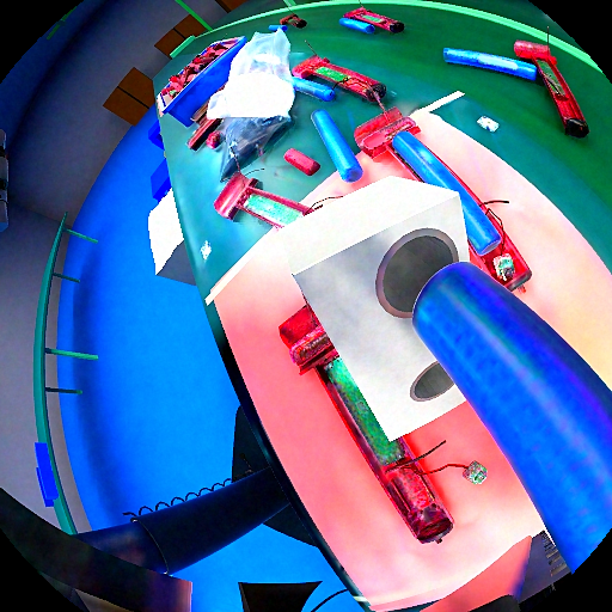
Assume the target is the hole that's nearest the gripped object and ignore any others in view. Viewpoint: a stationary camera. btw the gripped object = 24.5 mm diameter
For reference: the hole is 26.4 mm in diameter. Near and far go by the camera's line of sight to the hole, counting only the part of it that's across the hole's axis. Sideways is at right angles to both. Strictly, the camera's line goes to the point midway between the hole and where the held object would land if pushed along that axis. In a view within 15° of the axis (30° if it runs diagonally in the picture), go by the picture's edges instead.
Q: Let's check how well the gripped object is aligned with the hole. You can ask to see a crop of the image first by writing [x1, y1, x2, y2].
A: [272, 200, 612, 540]
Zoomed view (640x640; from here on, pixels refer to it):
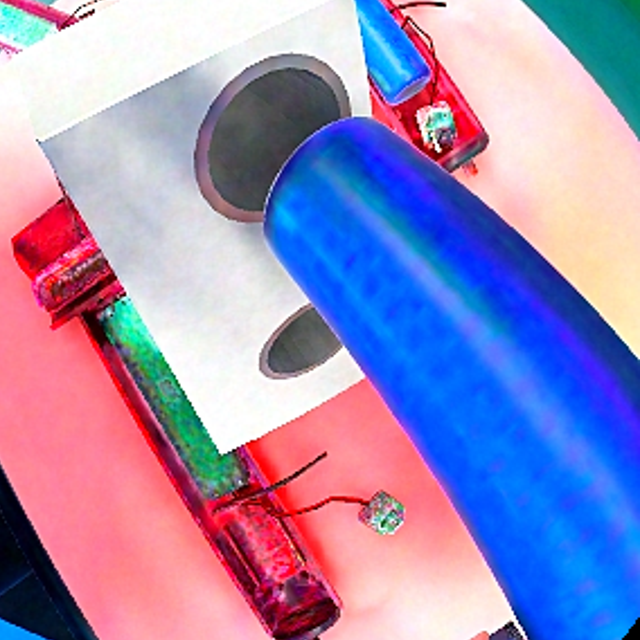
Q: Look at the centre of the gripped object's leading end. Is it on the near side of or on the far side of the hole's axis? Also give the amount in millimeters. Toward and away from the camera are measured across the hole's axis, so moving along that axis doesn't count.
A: 0.2 mm to the near side
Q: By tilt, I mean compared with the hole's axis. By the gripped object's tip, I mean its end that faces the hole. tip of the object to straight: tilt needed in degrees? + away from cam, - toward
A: +6°
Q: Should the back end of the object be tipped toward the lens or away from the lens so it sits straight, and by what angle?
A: Toward the lens, 6°
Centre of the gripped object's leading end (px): [325, 186]
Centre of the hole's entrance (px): [279, 144]
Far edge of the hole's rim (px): [319, 179]
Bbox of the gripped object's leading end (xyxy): [257, 112, 382, 250]
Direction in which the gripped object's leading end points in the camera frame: [-0.24, -0.57, 0.79]
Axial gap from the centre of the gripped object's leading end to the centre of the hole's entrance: 13.8 mm
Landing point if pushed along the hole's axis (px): [278, 144]
